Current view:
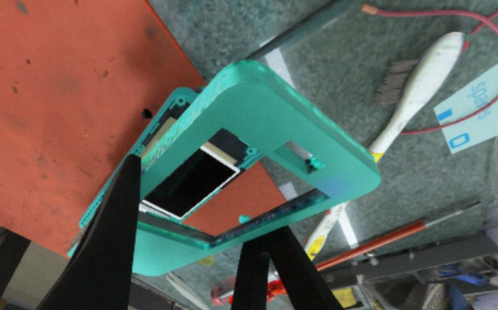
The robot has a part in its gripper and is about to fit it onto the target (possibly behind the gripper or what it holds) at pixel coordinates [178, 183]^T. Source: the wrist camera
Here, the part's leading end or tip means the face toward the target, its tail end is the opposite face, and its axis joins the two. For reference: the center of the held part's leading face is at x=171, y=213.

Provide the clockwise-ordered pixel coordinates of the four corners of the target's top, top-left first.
x=175, y=128, x=240, y=171, x=180, y=221, x=122, y=193
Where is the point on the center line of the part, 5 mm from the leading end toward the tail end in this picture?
x=170, y=224
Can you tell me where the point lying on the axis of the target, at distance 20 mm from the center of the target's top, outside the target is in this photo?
x=174, y=211
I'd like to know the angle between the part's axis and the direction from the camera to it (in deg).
62°
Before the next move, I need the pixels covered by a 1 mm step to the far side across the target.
1.3
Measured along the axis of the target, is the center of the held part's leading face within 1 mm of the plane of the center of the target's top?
No
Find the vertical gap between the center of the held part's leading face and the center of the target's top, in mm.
36.9 mm
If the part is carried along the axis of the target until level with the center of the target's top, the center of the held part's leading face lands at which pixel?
x=178, y=154
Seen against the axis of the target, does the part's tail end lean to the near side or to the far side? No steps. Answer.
Far side
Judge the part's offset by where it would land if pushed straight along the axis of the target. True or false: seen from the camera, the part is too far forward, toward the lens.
True
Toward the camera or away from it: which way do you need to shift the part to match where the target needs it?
Away
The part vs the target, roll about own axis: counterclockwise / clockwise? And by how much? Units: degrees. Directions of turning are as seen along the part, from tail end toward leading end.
Counterclockwise, 2°
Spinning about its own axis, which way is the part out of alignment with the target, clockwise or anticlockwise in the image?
It's out anticlockwise.
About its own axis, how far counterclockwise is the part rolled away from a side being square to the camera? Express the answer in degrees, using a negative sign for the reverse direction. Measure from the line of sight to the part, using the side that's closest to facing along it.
-28
